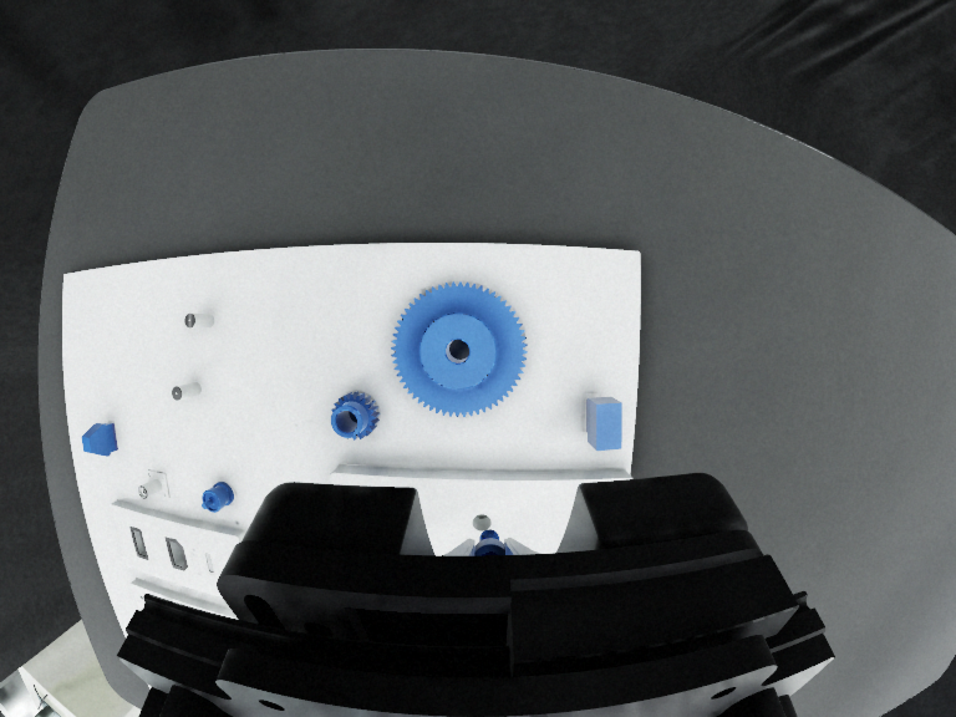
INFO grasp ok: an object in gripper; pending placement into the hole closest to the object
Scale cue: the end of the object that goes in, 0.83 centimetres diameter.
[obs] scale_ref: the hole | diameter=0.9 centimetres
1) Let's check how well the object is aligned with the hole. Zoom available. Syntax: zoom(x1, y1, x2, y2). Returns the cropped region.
zoom(410, 480, 540, 610)
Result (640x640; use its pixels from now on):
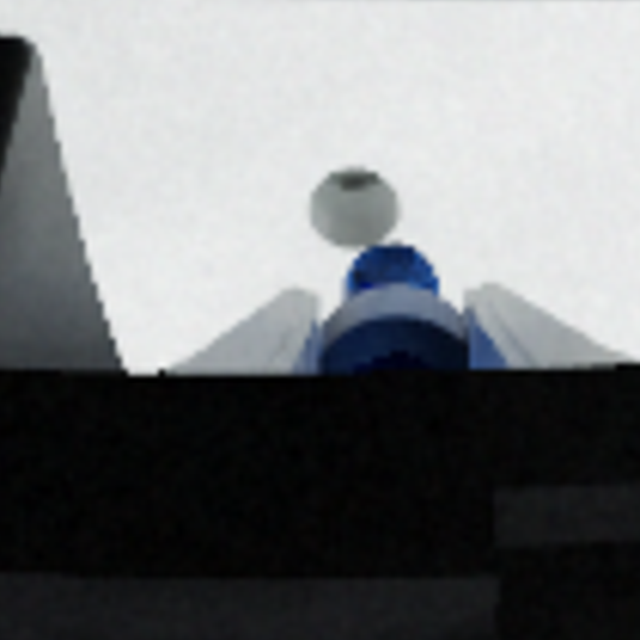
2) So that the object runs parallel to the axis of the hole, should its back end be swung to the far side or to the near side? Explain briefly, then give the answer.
Leading end at (390, 284)
20 mm back along its center line: (395, 359)
If it were straight, that would be at (395, 402)
The difference has a component of 40.5 px to the near side
At about 10.85 px/mm, that's 40.5 / 10.85 = 3.7 mm
Its back end leans asin(3.7 / 20) = 11° that way, so its leading end points to the far side
Answer: Far side
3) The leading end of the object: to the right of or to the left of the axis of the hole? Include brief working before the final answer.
Leading end at (390, 284), hole at (354, 209)
Gap along the axis ≈ 26.6 mm
Pushed straight in, it lands at (385, 159)
Its miss has a component of 32.5 px right
Scale that way ≈ 10.16 px/mm
Offset = 32.5 / 10.16 = 3.2 mm
Answer: Right
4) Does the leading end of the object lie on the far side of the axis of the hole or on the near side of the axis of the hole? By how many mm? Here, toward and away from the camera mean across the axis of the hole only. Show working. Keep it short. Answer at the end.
Leading end at (390, 284), hole at (354, 209)
Gap along the axis ≈ 26.6 mm
Pushed straight in, it lands at (385, 159)
Its miss has a component of 49.5 px to the near side
Scale that way ≈ 9.06 px/mm
Offset = 49.5 / 9.06 = 5.5 mm
Answer: 5.5 mm to the near side
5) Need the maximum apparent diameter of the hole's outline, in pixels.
91
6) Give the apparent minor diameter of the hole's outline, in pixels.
80
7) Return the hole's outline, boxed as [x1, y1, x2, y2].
[308, 169, 399, 249]
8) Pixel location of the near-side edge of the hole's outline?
(353, 168)
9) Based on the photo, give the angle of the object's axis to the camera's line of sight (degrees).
17
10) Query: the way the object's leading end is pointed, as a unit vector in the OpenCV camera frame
[0.01, 0.12, 0.99]
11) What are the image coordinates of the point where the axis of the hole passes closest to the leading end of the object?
(354, 339)
